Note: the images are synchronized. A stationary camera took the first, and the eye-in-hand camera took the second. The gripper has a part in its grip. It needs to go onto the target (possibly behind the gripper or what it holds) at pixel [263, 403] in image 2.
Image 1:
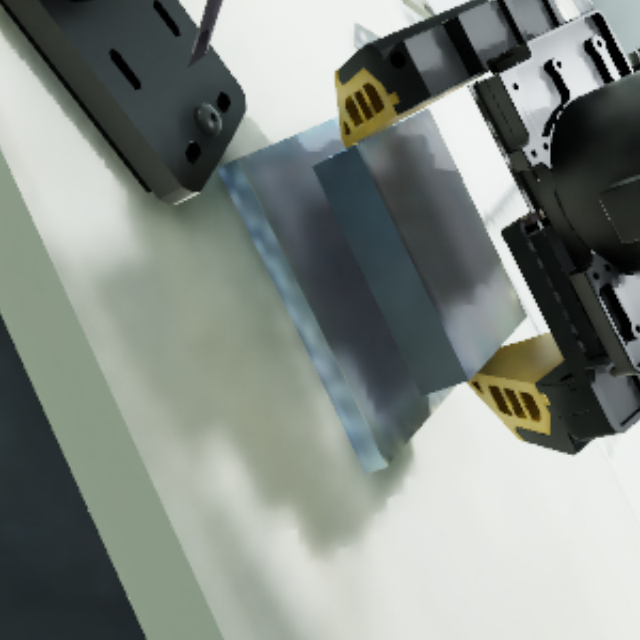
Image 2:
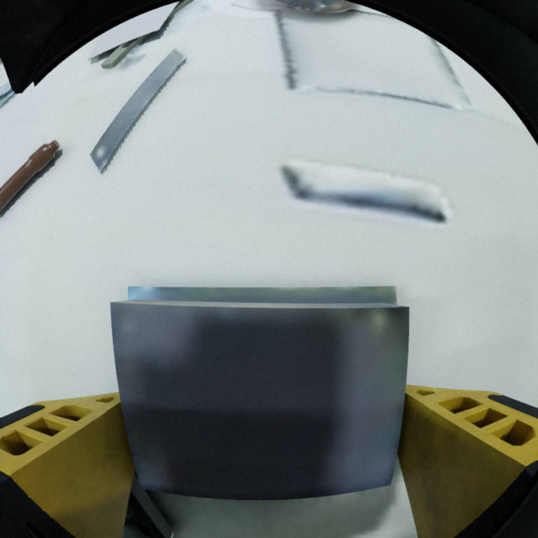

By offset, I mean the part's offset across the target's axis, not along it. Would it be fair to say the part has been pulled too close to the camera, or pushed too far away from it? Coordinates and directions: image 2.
pulled

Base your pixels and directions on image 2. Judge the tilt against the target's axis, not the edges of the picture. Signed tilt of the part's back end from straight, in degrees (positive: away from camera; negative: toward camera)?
+4°
